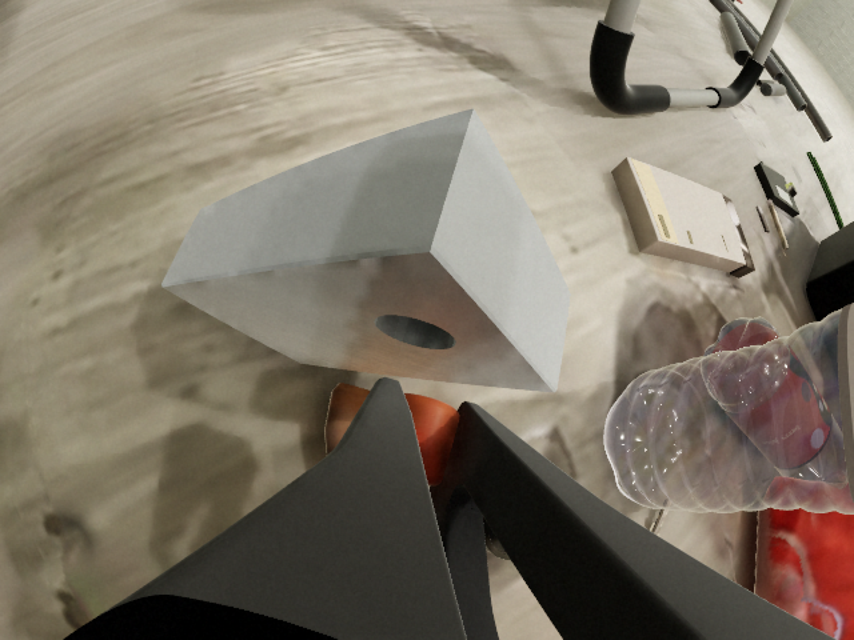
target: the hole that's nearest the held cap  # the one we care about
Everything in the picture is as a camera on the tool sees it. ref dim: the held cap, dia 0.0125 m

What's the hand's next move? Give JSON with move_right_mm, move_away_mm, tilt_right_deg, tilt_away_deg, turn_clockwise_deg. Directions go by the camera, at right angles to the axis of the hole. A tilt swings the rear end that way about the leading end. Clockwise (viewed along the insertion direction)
{"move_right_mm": -5.1, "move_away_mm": -1.9, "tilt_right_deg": 0, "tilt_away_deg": 4, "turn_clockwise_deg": 0}
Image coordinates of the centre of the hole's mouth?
x=414, y=333
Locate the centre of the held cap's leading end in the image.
x=425, y=403
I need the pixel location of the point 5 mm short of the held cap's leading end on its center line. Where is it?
x=418, y=431
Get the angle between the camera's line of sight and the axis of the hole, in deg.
71.9°
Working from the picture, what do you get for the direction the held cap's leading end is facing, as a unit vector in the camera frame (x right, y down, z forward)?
[0.25, -0.87, 0.42]
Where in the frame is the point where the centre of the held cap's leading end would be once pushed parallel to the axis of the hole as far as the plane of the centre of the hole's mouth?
x=441, y=344
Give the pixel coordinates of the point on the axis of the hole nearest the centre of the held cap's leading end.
x=397, y=394
